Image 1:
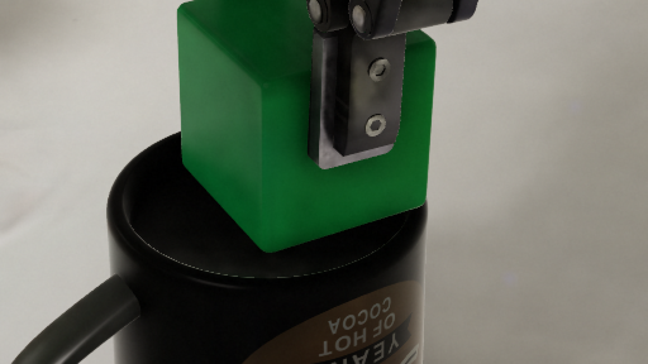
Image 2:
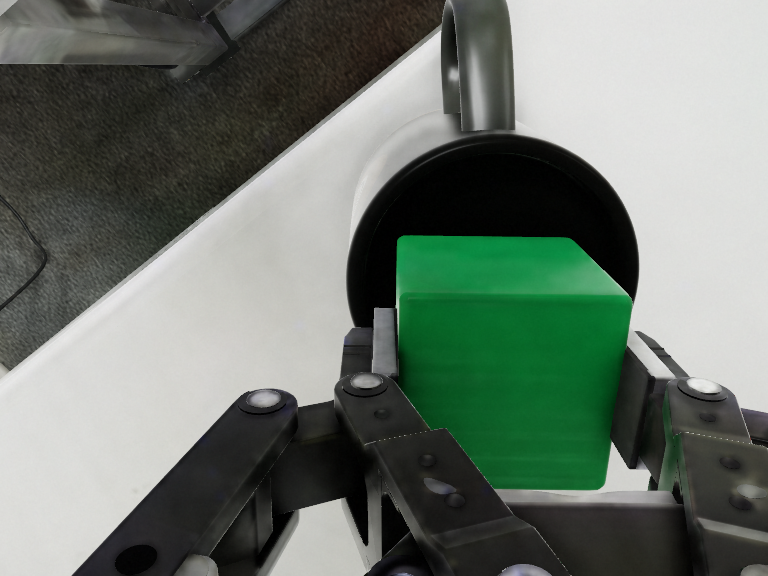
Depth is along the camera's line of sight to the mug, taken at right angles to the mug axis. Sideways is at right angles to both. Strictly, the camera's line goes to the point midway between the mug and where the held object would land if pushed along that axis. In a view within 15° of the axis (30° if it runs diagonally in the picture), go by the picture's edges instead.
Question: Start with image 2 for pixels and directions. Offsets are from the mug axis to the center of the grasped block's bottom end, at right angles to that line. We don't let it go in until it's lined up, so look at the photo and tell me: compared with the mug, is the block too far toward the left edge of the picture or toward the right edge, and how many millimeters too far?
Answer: Toward the left edge, 7 mm
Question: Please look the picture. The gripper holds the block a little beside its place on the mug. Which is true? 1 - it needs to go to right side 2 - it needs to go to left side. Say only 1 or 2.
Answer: 1
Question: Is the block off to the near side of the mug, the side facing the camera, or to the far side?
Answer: far
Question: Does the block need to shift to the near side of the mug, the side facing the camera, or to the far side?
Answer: near
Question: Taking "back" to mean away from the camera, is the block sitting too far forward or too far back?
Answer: too far back
